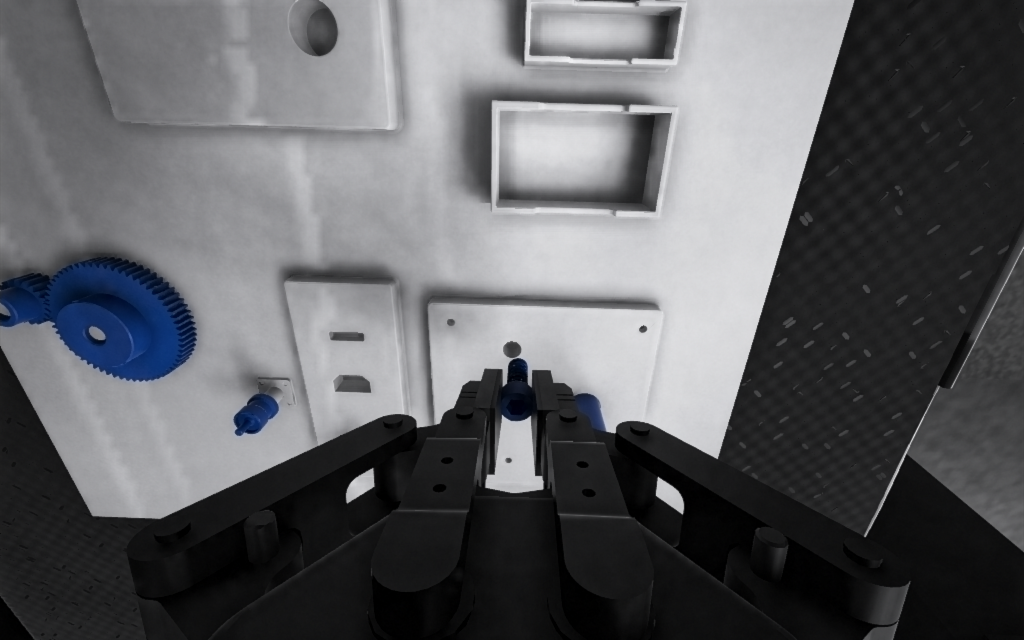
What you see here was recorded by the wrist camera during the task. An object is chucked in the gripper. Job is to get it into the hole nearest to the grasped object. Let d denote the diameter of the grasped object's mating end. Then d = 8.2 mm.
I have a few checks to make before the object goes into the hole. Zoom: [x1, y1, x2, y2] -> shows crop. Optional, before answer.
[440, 290, 580, 430]
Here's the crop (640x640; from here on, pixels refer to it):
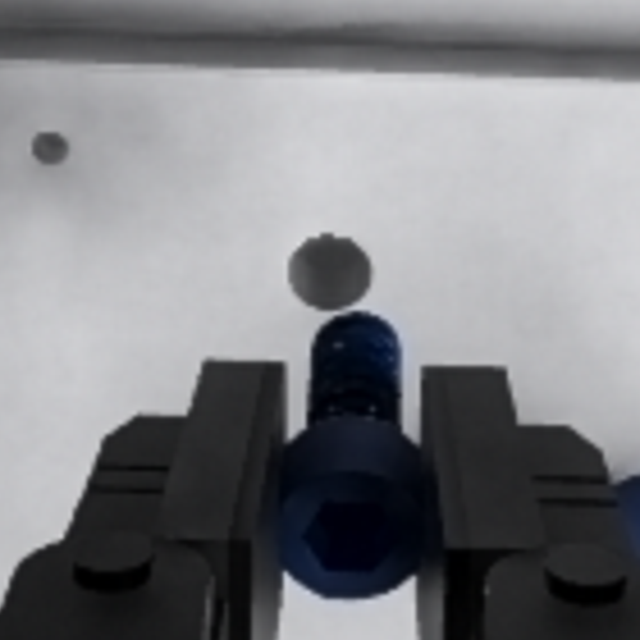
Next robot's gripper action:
Shift the object 2.9 mm left and 6.2 mm away from the camera. Then push it straight in.
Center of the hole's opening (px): [329, 273]
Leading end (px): [356, 348]
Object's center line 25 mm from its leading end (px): [350, 512]
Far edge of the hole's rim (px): [328, 310]
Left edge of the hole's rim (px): [287, 272]
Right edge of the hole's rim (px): [371, 275]
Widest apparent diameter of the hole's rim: 84 px
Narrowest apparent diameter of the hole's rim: 74 px
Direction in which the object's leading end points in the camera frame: [0.03, -0.43, 0.90]
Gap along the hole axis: 25.7 mm
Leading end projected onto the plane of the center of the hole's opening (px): [358, 222]
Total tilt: 1°
